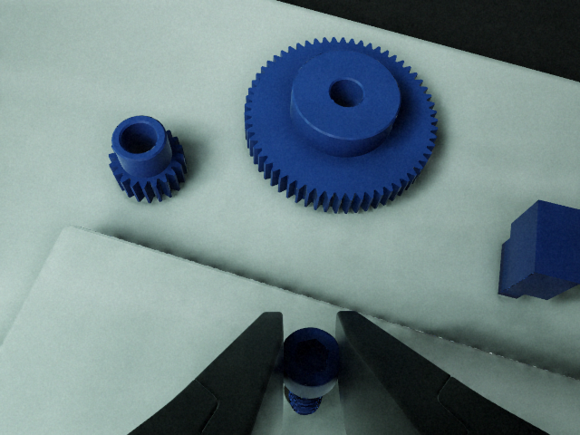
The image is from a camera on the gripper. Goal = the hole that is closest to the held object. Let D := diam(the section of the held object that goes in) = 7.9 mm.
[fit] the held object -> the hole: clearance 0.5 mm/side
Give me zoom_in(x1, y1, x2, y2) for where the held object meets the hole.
zoom_in(230, 325, 340, 435)
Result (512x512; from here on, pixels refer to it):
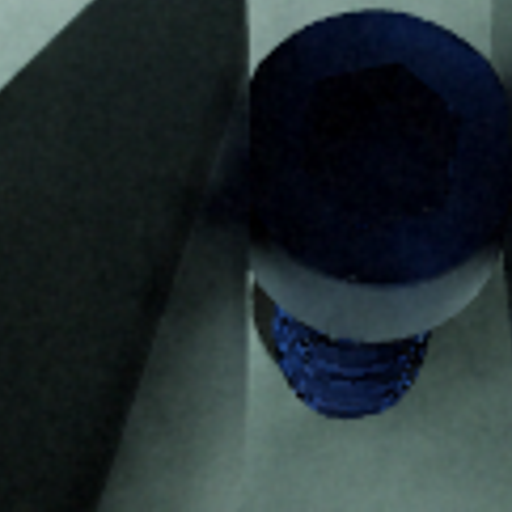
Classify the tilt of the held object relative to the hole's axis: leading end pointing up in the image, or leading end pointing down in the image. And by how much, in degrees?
12° down
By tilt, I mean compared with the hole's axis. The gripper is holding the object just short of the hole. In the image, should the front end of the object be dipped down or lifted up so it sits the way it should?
up
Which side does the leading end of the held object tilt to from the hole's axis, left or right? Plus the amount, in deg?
2° right
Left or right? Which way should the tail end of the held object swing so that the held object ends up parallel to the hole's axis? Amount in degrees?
2° right
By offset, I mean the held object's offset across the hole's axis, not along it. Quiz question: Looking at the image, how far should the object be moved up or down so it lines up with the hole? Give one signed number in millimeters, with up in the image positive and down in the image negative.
+2 mm
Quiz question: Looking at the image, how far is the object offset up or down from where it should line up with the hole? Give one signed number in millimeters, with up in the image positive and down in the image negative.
-2 mm
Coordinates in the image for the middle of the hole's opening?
(338, 297)
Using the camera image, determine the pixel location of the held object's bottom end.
(348, 340)
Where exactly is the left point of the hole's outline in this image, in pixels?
(252, 297)
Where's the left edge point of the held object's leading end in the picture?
(271, 340)
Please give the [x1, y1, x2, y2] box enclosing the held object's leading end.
[272, 264, 425, 419]
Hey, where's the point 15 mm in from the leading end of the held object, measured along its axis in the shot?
(363, 242)
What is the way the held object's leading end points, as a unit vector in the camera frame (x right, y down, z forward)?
[-0.02, 0.59, 0.81]
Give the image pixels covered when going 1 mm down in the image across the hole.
19.8
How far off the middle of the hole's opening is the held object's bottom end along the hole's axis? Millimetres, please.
Hard to tell from nearly end-on: roughly 0 to 12 mm. A look from the side would help.
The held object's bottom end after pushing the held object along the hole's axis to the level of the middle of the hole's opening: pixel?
(345, 343)
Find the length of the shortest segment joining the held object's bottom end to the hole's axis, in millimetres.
2
